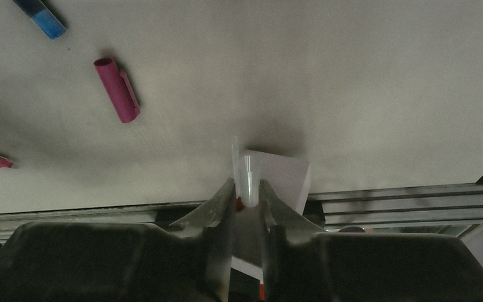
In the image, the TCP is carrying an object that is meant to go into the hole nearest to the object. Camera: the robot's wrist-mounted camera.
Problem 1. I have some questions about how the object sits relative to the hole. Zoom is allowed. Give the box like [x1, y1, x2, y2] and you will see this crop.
[180, 140, 280, 240]
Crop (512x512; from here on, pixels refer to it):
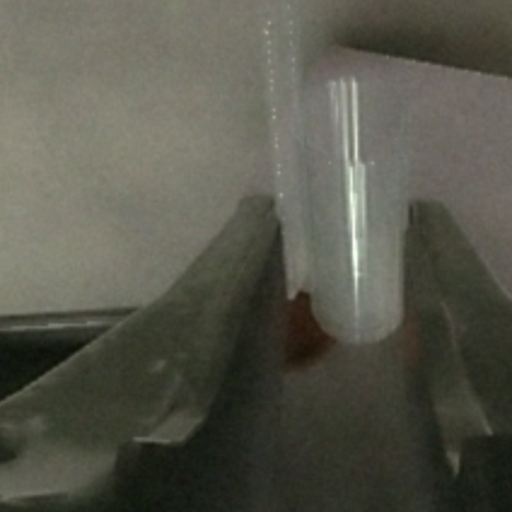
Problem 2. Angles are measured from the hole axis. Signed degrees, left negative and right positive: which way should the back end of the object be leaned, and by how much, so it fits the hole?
-9°
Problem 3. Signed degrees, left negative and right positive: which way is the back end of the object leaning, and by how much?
+9°
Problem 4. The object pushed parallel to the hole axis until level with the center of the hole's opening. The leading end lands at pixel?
(360, 333)
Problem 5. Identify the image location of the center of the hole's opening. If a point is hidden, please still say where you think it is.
(277, 318)
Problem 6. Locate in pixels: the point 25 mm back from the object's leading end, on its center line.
(341, 178)
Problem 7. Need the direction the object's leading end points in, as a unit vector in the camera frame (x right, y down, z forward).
[0.04, 0.68, 0.73]
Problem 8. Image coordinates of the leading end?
(346, 298)
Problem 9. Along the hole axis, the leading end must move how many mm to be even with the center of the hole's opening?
9.2 mm
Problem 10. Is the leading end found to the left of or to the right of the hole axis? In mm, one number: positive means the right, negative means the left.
9.4
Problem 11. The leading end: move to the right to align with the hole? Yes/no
no
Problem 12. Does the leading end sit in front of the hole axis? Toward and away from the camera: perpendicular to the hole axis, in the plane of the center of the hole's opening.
yes
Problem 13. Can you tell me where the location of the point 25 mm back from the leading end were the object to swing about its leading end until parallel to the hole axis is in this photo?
(304, 182)
